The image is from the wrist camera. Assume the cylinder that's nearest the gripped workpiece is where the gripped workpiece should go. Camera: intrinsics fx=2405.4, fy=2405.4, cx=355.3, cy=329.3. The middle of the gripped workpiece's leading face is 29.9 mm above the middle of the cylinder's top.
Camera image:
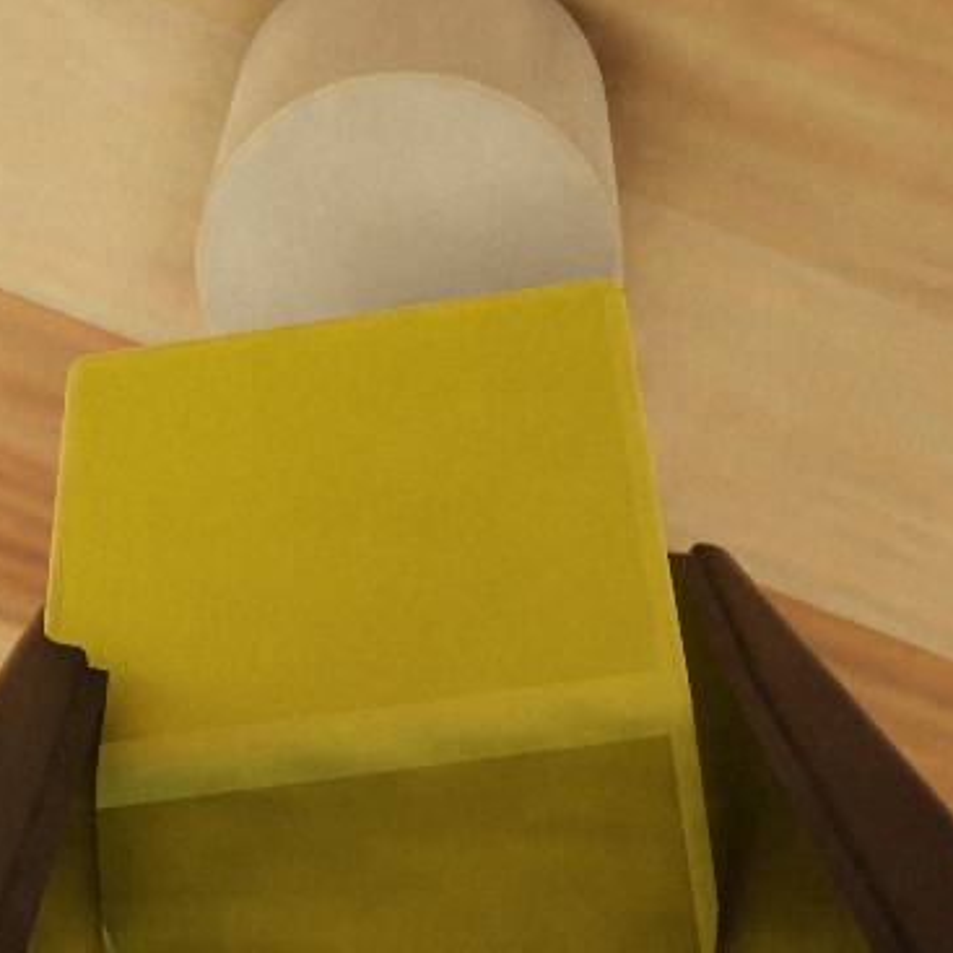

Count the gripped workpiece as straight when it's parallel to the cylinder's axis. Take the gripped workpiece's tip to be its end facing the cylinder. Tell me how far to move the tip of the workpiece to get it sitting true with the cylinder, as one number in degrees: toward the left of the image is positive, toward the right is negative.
-5°

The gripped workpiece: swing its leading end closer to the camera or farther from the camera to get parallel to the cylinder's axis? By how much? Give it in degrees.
farther, 15°

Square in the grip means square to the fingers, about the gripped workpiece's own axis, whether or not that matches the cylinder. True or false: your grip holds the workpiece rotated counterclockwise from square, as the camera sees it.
True

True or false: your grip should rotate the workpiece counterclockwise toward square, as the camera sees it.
False

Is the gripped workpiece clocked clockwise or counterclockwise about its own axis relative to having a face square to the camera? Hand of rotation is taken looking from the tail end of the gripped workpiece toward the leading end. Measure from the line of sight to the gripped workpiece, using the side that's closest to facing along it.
counterclockwise
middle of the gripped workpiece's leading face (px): x=386, y=499
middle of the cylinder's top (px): x=407, y=277
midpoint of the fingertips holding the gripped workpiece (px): x=378, y=587
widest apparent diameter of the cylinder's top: 432 px
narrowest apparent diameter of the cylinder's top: 388 px
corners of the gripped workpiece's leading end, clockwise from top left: x=65, y=344, x=619, y=261, x=670, y=637, x=188, y=702
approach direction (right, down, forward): [0.05, -0.43, 0.90]
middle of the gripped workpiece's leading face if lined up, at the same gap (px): x=390, y=500
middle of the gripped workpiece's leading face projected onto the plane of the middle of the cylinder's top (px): x=404, y=277
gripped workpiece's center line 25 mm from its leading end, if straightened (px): x=363, y=767
